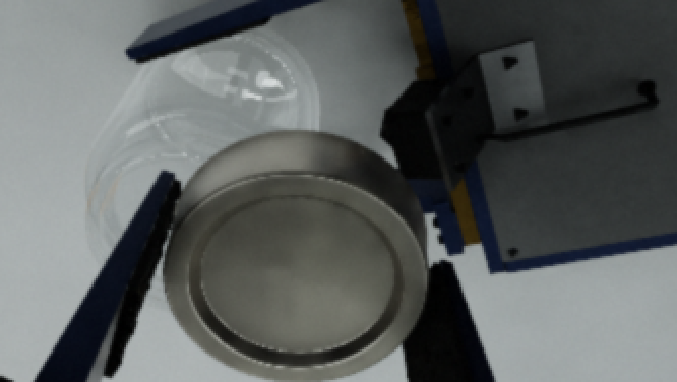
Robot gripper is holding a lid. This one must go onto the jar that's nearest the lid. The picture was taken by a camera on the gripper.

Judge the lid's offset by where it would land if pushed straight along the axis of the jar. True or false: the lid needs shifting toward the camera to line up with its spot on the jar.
False

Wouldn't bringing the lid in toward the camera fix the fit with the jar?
No

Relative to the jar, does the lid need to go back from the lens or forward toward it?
Back from the lens, 10 mm.

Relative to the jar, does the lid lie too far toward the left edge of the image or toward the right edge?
It lies too far toward the right edge.

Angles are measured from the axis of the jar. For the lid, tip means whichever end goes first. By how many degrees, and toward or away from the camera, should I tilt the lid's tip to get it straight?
2 degrees, toward the camera.
